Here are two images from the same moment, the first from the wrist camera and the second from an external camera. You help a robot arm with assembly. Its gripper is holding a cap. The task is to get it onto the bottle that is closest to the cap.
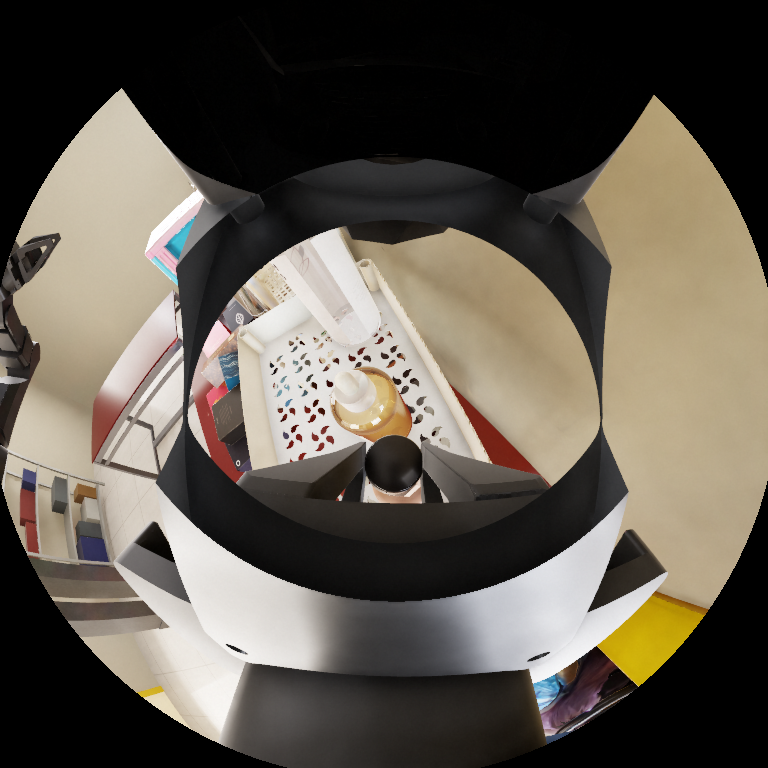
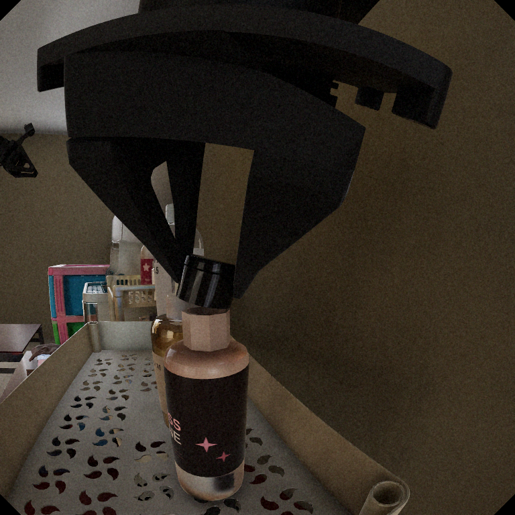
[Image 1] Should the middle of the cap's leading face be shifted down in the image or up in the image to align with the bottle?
Down
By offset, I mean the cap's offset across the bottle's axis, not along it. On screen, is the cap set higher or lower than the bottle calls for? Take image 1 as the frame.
higher
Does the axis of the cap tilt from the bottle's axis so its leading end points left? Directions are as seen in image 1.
Yes
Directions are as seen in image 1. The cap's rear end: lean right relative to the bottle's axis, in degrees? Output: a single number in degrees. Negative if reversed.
13
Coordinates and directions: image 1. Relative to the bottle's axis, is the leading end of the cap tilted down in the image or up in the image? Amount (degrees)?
0°
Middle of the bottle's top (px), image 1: (397, 476)
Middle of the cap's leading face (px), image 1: (392, 468)
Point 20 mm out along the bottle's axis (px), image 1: (387, 473)
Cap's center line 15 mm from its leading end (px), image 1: (392, 465)
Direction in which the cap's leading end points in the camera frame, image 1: [0.03, 0.41, 0.91]
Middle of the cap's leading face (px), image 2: (203, 300)
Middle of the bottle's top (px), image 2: (205, 309)
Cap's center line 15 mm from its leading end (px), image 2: (210, 268)
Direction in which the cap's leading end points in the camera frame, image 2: [-0.22, 0.98, -0.01]
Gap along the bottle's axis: 3.9 mm
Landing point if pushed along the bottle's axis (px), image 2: (204, 308)
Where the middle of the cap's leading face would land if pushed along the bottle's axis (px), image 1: (393, 469)
